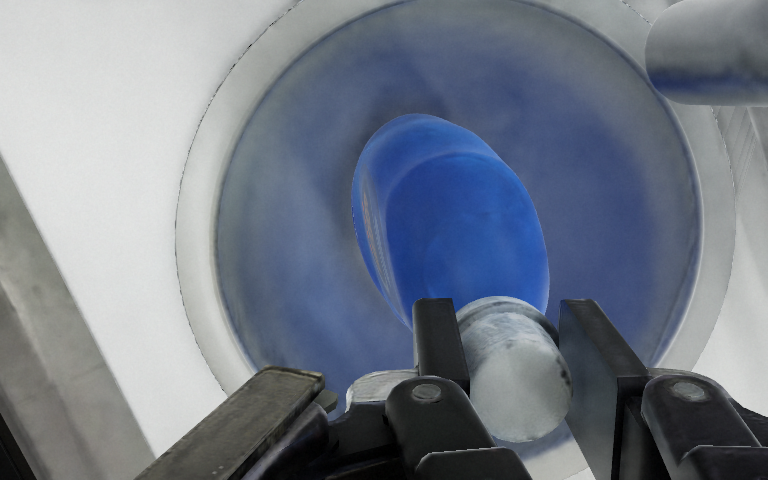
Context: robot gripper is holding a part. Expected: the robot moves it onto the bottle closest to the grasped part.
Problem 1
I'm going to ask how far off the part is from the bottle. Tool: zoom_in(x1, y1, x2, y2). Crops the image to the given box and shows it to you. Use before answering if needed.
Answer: zoom_in(370, 170, 650, 450)
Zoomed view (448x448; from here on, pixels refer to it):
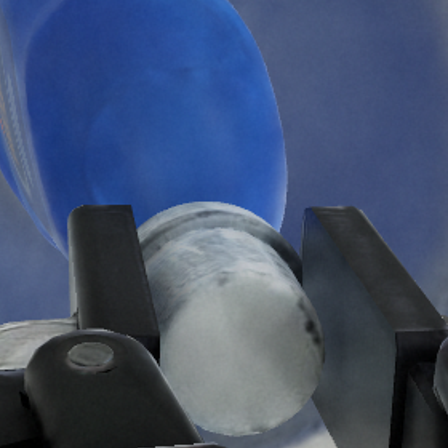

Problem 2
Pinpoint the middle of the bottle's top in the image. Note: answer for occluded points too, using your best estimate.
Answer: [185, 196]

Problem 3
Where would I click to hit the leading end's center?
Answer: [202, 297]

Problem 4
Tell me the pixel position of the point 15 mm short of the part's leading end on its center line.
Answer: [225, 331]

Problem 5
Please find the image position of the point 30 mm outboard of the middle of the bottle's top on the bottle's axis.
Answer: [231, 252]

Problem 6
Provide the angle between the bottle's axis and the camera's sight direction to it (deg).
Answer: 18 degrees

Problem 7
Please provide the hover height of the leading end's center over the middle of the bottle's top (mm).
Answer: 28.2 mm

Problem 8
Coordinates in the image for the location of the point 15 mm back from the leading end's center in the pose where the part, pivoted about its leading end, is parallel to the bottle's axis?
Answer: [229, 337]

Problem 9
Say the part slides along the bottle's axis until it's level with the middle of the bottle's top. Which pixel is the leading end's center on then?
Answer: [163, 239]

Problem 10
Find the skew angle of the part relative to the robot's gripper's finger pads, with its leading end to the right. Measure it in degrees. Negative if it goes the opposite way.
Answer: -1

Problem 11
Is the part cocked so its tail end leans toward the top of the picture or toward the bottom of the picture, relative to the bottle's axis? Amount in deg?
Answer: Up, 3 degrees

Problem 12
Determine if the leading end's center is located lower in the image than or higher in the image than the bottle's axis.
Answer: Lower

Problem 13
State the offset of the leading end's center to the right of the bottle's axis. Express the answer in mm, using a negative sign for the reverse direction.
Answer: -3.2

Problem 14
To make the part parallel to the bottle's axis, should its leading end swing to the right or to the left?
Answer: Left

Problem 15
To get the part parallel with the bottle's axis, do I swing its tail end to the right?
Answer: Yes
